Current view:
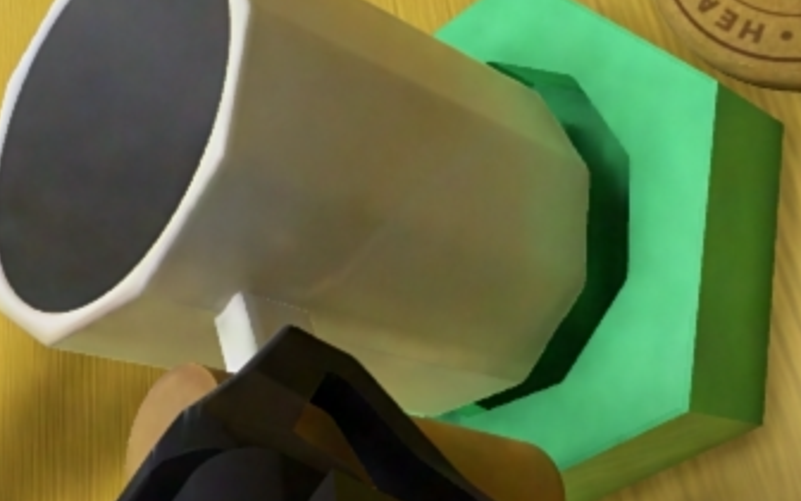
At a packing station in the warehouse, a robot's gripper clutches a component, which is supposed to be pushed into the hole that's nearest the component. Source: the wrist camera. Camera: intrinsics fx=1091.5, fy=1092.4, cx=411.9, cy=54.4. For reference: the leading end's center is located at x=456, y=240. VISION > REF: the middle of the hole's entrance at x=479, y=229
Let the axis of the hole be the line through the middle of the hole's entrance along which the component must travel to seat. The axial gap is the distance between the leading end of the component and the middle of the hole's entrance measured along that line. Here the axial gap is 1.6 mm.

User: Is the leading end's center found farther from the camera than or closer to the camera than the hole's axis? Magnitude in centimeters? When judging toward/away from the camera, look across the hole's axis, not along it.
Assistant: 0.46 cm farther
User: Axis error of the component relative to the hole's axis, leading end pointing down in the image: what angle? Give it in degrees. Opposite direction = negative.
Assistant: +1
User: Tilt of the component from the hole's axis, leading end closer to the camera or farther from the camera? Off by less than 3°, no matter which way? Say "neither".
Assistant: neither
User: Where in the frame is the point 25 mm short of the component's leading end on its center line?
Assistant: x=388, y=216
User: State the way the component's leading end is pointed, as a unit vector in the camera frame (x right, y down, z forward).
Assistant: [0.66, 0.34, 0.67]
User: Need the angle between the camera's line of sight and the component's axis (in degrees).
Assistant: 42
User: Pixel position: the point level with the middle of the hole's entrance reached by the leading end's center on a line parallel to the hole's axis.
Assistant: x=460, y=241
